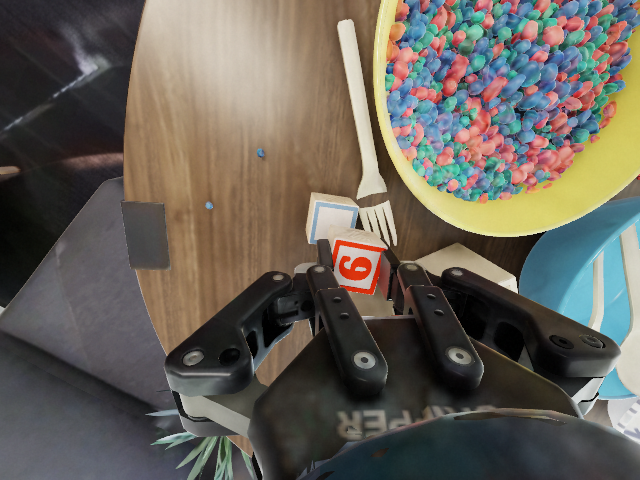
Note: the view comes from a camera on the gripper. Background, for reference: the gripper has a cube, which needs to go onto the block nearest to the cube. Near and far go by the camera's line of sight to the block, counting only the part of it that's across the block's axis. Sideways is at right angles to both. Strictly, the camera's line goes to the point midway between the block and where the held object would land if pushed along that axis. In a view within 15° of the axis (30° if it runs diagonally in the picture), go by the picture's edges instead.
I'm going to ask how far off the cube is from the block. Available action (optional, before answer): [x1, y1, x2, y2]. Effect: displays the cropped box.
[270, 180, 400, 310]
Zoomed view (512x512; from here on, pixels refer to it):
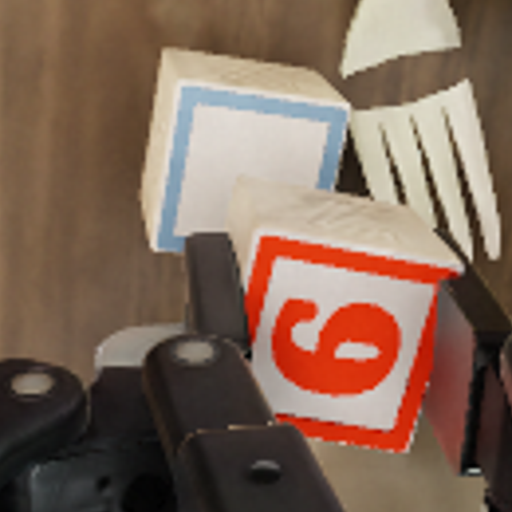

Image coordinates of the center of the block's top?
[251, 180]

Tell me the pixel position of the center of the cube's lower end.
[304, 275]

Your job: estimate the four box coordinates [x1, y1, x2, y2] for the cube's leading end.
[195, 171, 415, 372]

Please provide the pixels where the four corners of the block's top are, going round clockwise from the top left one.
[181, 84], [351, 108], [316, 269], [154, 250]

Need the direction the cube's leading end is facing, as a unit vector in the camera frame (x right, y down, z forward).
[-0.06, -0.30, 0.95]

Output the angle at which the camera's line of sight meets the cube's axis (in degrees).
22°

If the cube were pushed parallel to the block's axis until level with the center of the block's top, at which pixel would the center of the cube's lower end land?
[294, 258]

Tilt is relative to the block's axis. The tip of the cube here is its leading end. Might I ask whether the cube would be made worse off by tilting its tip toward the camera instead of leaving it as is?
No

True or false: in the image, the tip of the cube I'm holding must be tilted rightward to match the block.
False

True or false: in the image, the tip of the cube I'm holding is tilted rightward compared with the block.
True

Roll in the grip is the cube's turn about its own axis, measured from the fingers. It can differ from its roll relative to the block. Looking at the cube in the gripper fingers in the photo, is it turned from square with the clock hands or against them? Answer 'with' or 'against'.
with

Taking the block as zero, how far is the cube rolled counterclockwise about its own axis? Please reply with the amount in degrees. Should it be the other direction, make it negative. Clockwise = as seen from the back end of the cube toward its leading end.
-3

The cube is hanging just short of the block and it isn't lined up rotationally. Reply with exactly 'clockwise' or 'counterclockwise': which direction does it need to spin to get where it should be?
counterclockwise

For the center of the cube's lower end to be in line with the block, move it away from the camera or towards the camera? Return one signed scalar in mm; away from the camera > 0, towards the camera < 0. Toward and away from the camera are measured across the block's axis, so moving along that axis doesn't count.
-16.3
